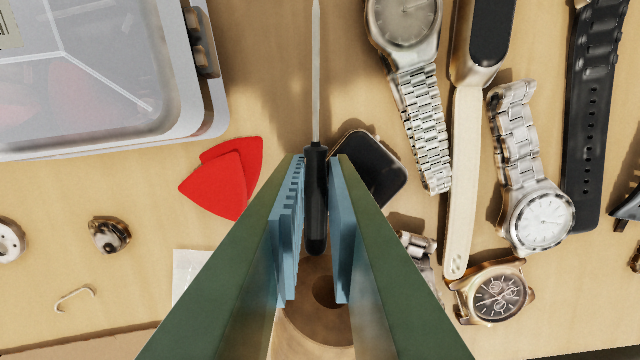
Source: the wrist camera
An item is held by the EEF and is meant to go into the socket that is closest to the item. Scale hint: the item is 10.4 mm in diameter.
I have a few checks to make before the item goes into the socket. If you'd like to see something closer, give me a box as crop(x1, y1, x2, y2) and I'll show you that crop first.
crop(200, 140, 410, 350)
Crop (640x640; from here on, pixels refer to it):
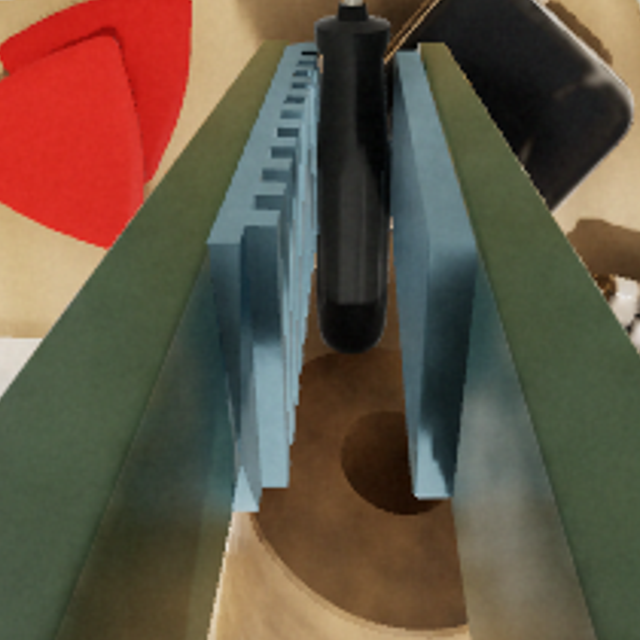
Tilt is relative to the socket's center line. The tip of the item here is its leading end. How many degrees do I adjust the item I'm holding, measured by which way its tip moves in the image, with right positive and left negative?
-10°
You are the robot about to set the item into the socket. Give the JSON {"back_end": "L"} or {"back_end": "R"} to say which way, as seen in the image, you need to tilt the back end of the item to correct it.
{"back_end": "R"}
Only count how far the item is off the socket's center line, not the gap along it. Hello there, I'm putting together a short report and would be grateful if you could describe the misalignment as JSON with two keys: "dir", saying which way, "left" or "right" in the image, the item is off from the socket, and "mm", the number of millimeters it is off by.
{"dir": "left", "mm": 9.9}
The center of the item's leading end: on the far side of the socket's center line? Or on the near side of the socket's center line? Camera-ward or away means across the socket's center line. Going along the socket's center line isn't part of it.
far side
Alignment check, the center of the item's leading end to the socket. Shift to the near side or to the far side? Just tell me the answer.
near side
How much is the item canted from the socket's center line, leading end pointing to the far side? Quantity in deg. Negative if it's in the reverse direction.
+2
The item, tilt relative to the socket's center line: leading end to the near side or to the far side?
far side
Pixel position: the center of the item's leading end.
(351, 337)
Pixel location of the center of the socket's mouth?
(397, 458)
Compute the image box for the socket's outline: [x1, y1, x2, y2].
[339, 410, 454, 514]
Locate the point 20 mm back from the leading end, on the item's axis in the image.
(351, 221)
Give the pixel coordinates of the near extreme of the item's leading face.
(344, 359)
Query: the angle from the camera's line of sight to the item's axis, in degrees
48
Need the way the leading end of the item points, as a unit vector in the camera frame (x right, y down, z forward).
[-0.01, 0.92, 0.39]
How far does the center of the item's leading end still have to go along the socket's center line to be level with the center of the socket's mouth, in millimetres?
3.2 mm
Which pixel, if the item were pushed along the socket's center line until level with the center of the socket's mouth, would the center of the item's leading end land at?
(348, 353)
